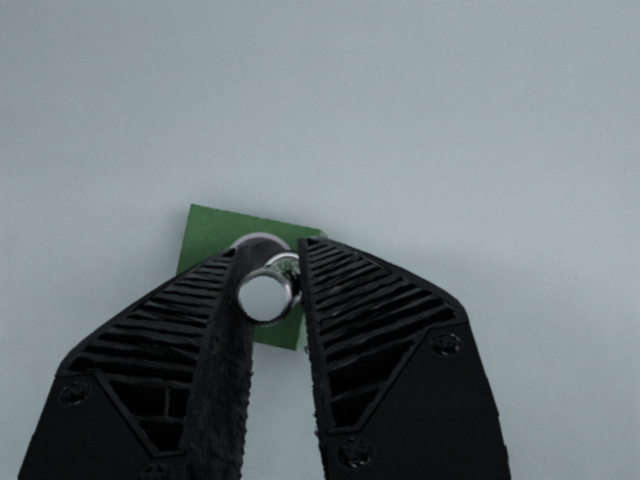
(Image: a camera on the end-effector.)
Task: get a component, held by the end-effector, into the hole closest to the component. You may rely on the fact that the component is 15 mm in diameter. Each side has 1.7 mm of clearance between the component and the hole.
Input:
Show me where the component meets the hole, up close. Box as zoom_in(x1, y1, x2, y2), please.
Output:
zoom_in(170, 220, 380, 430)
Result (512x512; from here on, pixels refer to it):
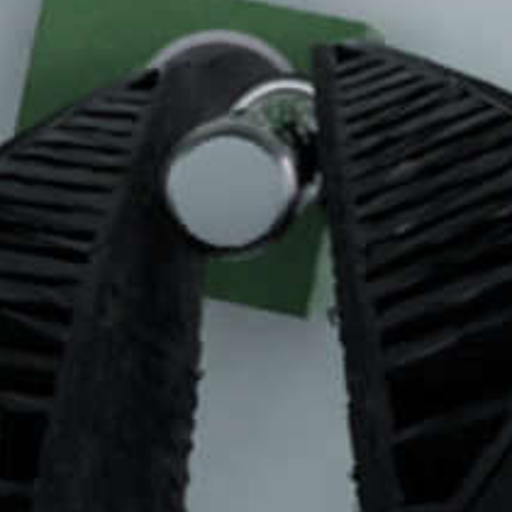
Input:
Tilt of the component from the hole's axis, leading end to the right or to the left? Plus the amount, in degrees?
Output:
left, 3°
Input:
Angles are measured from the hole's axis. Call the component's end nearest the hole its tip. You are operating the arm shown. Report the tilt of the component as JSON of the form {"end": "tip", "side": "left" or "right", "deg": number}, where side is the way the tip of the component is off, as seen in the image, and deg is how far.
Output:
{"end": "tip", "side": "left", "deg": 3}
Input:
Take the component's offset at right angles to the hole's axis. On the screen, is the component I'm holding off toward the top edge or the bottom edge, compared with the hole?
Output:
bottom
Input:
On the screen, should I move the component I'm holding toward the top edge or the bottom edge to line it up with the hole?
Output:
top
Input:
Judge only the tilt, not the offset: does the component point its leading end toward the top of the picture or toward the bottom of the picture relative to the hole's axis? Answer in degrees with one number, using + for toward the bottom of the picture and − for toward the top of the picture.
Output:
-4
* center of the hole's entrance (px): x=217, y=123
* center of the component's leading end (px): x=288, y=140
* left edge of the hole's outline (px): x=136, y=123
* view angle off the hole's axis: 10°
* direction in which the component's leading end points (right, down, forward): [0.03, -0.01, 1.00]
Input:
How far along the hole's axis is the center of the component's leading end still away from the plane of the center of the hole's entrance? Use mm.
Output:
Unclear when looking along the axis: about 0 to 10 mm. A look from the side would settle it.
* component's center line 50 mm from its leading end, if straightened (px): x=203, y=136
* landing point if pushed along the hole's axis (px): x=291, y=140
